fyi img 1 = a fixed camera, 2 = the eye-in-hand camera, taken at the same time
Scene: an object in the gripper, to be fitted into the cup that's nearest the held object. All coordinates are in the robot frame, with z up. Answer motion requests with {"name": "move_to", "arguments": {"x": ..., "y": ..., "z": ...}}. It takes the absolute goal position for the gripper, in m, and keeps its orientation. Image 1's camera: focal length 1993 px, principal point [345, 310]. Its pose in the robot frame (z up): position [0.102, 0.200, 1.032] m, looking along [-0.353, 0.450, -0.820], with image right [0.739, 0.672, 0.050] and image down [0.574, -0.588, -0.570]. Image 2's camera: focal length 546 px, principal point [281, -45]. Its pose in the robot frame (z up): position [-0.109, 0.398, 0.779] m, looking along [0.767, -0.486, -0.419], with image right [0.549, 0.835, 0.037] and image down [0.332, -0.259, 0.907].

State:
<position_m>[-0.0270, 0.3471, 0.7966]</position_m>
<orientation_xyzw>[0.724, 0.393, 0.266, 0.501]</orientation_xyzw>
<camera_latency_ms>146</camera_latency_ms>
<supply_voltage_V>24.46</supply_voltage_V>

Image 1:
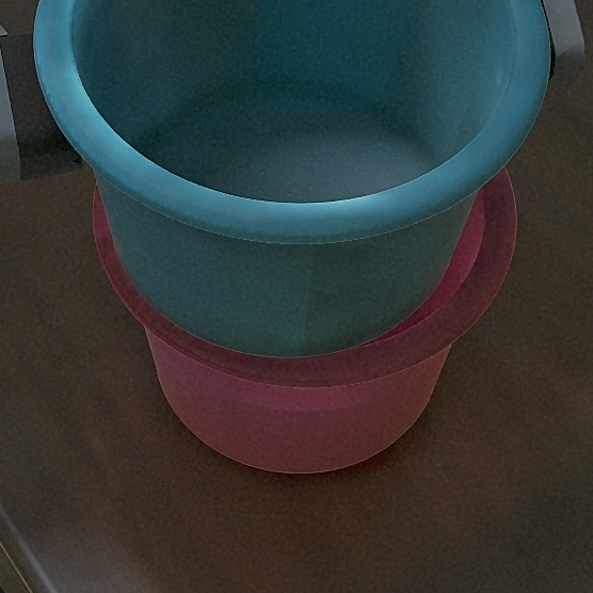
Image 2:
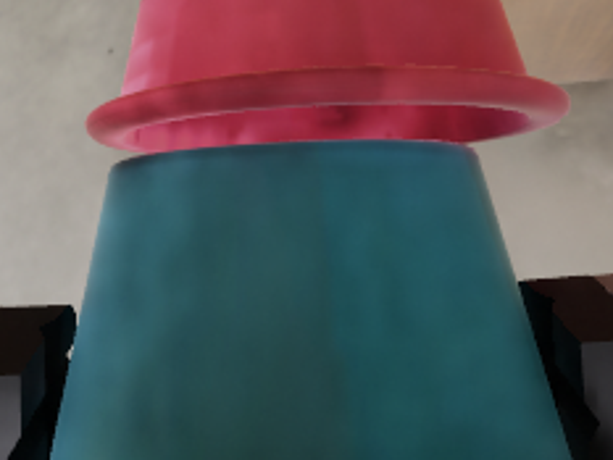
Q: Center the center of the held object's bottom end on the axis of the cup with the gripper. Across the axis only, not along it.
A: {"name": "move_to", "arguments": {"x": -0.0280, "y": 0.3534, "z": 0.7966}}
